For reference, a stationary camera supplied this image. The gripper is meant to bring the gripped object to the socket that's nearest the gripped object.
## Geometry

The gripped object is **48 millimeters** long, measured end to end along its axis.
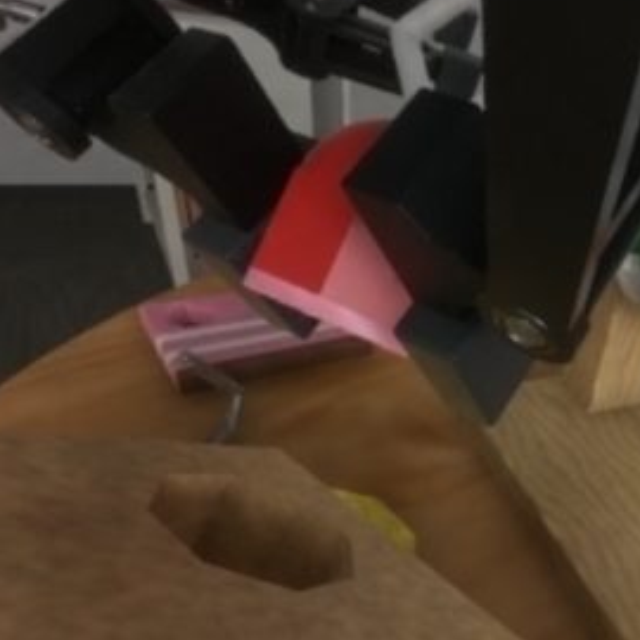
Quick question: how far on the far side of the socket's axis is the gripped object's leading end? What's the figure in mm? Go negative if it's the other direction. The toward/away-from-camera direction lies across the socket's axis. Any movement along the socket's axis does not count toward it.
-0.9

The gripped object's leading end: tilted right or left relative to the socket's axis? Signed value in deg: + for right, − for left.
5

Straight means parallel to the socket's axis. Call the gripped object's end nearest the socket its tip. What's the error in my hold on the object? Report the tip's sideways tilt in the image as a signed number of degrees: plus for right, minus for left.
5°

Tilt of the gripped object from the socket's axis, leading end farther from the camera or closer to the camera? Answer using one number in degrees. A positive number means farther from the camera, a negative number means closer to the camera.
-6

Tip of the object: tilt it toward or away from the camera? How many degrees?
Away, 6°
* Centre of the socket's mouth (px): (261, 526)
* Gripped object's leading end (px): (345, 330)
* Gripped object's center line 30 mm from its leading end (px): (454, 89)
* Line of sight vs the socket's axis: 65°
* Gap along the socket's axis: 25.2 mm
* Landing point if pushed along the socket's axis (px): (238, 520)
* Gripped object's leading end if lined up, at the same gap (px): (366, 340)
